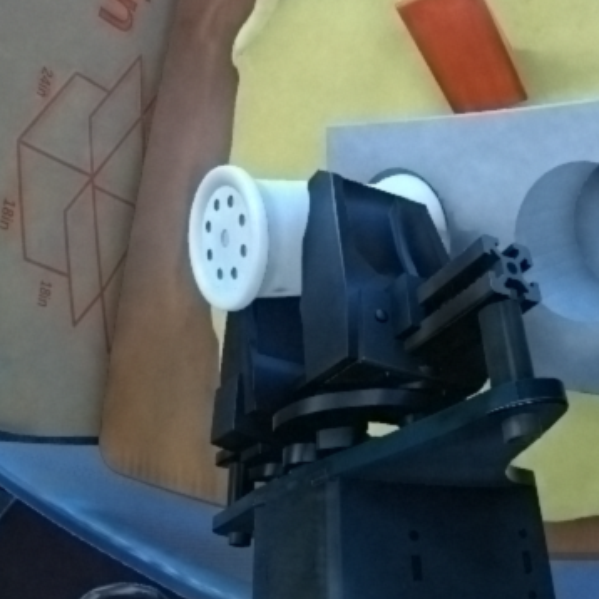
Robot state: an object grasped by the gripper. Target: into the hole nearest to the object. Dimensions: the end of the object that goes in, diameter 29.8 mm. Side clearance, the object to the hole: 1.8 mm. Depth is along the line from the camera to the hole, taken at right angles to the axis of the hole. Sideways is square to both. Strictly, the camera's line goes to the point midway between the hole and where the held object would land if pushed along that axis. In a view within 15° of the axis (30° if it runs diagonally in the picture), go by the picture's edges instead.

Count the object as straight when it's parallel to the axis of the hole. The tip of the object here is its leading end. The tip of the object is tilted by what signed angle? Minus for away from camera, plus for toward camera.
+2°
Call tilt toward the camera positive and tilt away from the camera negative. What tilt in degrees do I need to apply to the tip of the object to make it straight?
-2°
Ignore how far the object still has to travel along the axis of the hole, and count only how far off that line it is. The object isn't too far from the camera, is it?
No, it isn't.
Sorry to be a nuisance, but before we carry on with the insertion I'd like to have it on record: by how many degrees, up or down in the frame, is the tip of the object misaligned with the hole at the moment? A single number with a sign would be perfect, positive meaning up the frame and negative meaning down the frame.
-5°
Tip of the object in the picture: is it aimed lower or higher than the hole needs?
lower
